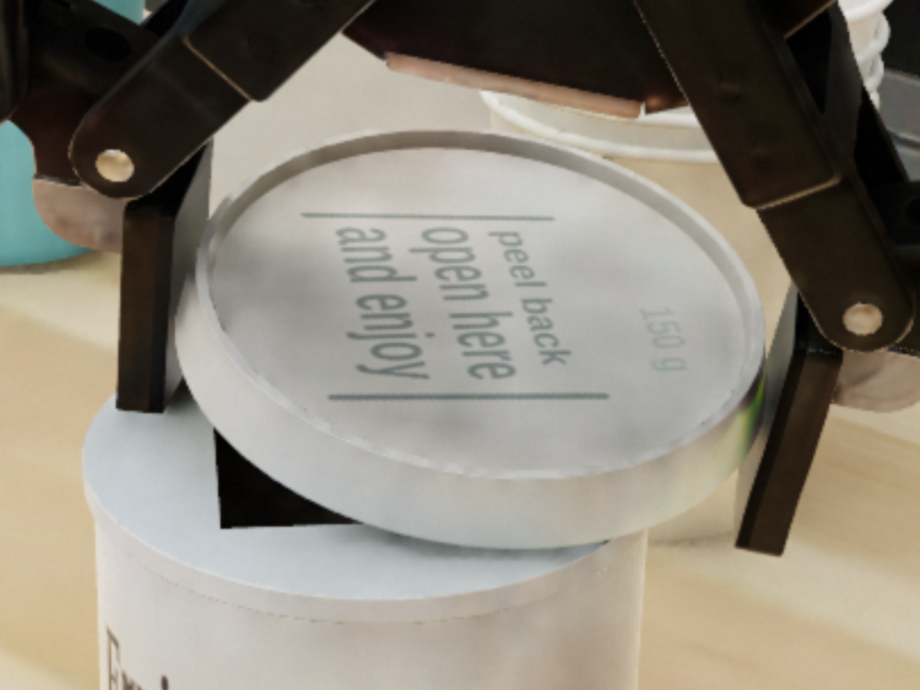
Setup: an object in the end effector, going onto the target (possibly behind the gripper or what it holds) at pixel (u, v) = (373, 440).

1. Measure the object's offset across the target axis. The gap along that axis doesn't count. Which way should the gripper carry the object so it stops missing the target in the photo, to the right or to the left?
It should carry it to the left.
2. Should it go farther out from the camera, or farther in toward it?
Farther in toward the camera, 10.2 mm.
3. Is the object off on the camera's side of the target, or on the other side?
the other side
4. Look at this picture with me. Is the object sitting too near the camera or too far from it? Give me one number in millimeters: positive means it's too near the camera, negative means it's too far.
-10.2 mm
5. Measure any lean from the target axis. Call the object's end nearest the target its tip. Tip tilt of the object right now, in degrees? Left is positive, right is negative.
+5°
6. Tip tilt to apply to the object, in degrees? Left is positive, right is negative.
-5°
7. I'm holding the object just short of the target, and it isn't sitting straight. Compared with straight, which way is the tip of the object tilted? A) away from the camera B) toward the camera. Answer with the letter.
A
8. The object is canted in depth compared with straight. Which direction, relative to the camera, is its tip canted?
Away from the camera
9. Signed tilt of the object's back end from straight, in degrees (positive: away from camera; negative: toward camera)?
-13°
